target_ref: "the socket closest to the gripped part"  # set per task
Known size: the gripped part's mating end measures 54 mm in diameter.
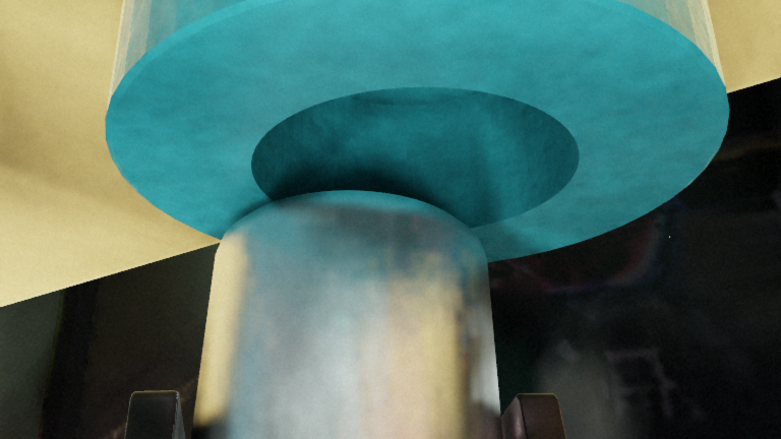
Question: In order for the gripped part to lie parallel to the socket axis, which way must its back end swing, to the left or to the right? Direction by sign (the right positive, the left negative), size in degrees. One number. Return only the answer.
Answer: 1

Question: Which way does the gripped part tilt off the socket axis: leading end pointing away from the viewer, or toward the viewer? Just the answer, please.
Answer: Away

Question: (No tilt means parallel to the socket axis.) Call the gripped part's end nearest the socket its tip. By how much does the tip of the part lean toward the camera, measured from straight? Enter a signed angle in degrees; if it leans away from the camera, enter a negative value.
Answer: -5°

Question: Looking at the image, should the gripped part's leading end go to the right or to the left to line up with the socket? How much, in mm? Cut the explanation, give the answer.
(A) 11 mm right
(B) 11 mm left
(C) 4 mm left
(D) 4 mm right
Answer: A

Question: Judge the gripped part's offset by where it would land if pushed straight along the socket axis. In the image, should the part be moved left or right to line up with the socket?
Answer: Right

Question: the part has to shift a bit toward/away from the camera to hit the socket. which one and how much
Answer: toward, 27 mm
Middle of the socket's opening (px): (414, 174)
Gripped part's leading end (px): (352, 245)
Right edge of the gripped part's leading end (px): (473, 245)
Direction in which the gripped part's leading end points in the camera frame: [0.00, -0.89, 0.46]
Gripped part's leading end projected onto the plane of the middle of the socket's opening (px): (352, 233)
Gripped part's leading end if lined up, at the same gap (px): (414, 188)
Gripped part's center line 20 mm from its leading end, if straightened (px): (352, 343)
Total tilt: 5 degrees
